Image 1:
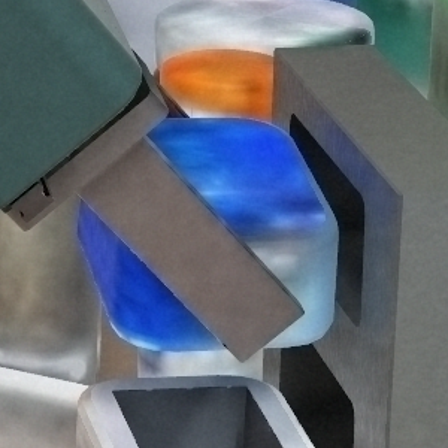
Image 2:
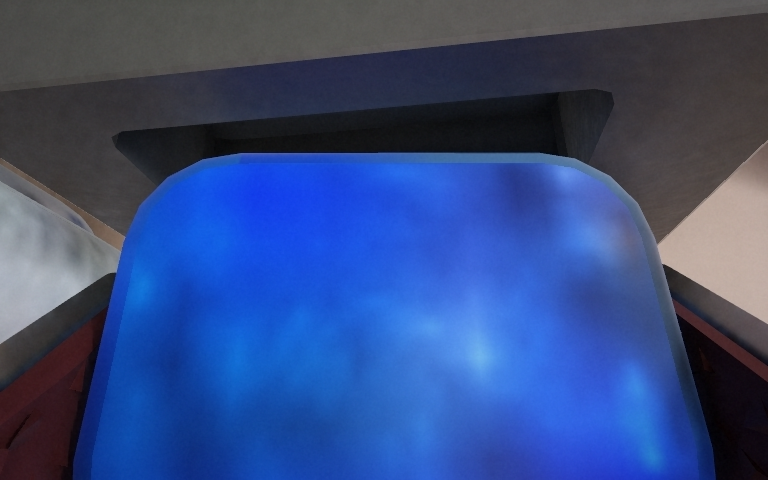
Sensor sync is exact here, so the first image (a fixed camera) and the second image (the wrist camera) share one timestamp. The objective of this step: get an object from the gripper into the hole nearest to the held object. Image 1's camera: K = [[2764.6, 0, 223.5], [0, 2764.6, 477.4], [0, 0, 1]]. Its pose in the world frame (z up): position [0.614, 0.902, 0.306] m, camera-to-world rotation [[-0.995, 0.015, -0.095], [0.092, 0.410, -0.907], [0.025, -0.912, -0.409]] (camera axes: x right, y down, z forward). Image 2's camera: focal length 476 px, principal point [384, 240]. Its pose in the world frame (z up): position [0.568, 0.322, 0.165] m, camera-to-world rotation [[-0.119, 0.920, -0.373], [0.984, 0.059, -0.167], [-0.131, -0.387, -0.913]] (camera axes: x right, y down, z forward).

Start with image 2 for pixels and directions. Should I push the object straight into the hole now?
Not yet. Turn the object 8° anticlockwise, as seen from its tail end. Move the object 3.5 mm to the left. Then push it straight in.
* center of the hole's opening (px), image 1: [323, 216]
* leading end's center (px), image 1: [313, 225]
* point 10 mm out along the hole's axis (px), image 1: [281, 218]
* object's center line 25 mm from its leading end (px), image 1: [205, 232]
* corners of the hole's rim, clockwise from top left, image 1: [289, 108], [366, 201], [360, 333], [285, 230]
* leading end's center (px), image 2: [387, 193]
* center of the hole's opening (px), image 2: [364, 173]
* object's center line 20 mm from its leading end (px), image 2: [390, 322]
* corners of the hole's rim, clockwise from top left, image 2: [95, 133], [630, 85], [570, 203], [203, 227]
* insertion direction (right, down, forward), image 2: [-0.01, -0.92, 0.39]
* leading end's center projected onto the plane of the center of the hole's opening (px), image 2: [387, 174]
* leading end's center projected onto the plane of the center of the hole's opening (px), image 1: [327, 224]
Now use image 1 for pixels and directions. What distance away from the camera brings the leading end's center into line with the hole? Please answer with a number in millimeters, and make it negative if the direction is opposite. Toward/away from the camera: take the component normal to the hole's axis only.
3.0
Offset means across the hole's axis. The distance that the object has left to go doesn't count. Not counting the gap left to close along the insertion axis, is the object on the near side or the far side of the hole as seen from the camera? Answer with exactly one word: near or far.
near
